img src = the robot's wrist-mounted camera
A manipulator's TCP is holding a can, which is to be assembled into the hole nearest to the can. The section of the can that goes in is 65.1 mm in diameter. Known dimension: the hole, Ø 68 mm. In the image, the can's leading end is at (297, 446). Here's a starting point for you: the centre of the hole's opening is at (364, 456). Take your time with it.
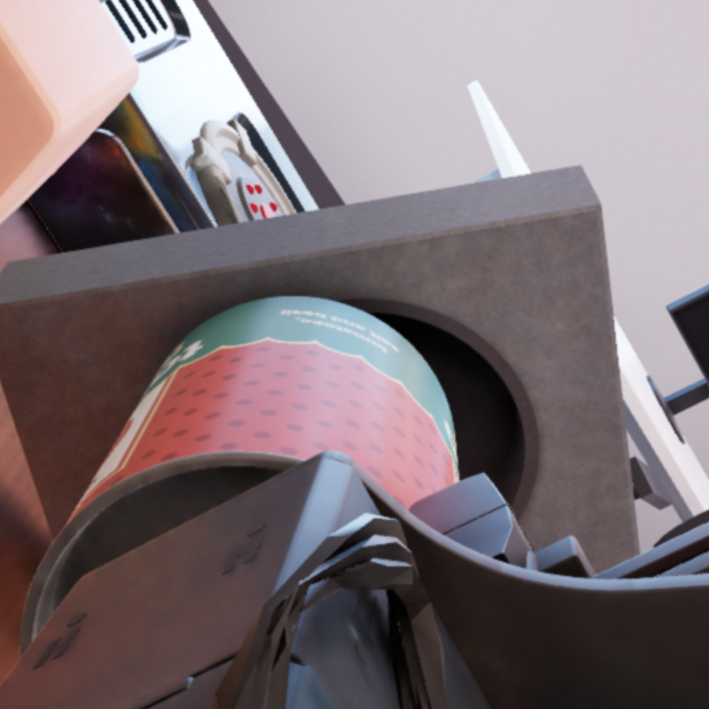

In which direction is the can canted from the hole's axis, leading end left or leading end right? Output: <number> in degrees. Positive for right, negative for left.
2

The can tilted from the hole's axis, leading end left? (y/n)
No

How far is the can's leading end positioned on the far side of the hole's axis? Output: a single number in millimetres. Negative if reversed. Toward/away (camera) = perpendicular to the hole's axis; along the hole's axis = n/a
-5.8

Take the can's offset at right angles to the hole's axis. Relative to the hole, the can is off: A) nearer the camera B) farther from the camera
A

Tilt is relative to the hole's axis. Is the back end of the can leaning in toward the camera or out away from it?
toward

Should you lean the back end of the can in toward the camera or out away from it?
away
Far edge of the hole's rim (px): (356, 586)
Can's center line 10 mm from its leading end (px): (292, 466)
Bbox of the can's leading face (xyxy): [141, 294, 455, 588]
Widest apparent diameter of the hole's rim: 318 px
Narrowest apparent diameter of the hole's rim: 273 px
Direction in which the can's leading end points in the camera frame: [0.06, -0.25, 0.97]
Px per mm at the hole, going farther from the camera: 4.0
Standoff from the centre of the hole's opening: 6.9 mm
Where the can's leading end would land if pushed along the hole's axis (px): (298, 429)
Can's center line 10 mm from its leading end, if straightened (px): (294, 472)
